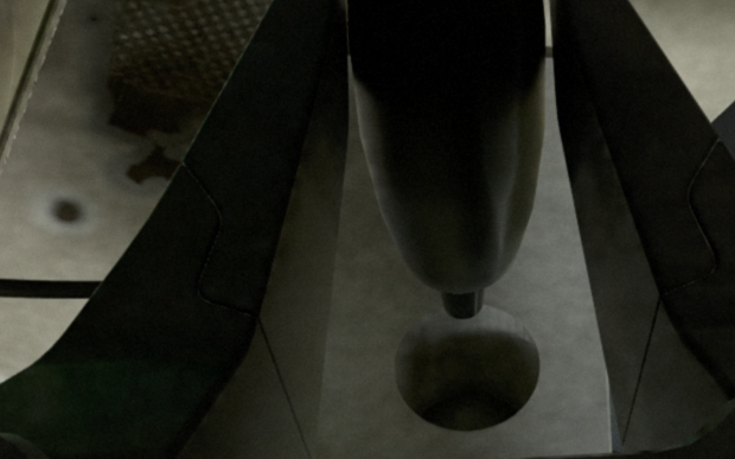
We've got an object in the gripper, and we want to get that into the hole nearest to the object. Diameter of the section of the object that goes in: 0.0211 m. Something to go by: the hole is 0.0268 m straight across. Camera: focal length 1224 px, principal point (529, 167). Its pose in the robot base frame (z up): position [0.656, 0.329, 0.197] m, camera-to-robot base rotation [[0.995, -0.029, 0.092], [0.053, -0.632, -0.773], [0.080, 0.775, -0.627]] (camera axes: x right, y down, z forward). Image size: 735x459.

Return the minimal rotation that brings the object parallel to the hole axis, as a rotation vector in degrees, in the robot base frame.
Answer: [-11, 0, 0]
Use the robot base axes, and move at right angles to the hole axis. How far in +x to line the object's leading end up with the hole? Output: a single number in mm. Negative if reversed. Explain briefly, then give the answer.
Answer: Move right ≈ 0.3 mm, along [1.00, 0.03, 0.01]
Move away from the camera ≈ -2.1 mm, along [0.01, 0.00, -1.00]
x: 0.3 × 1.0 + -2.1 × 0.01 = 0.3 mm
Answer: 0.3
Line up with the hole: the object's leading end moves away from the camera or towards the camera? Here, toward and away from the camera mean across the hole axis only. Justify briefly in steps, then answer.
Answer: Leading end at (463, 299), hole at (467, 364)
Gap along the axis ≈ 18.6 mm
Pushed straight in, it lands at (465, 354)
Its miss has a component of 10.1 px away from the camera
Scale that way ≈ 4.74 px/mm
Offset = 10.1 / 4.74 = 2.1 mm
Answer: Towards
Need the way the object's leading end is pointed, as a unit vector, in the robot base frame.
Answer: [0.04, -0.98, -0.19]
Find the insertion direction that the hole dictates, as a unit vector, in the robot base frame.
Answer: [0.03, -1.00, 0.00]
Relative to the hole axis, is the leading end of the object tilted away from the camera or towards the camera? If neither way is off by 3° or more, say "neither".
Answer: Away
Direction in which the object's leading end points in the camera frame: [-0.03, 0.47, 0.88]
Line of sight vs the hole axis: 30°
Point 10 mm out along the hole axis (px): (466, 336)
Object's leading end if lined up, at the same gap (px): (464, 310)
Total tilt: 11°
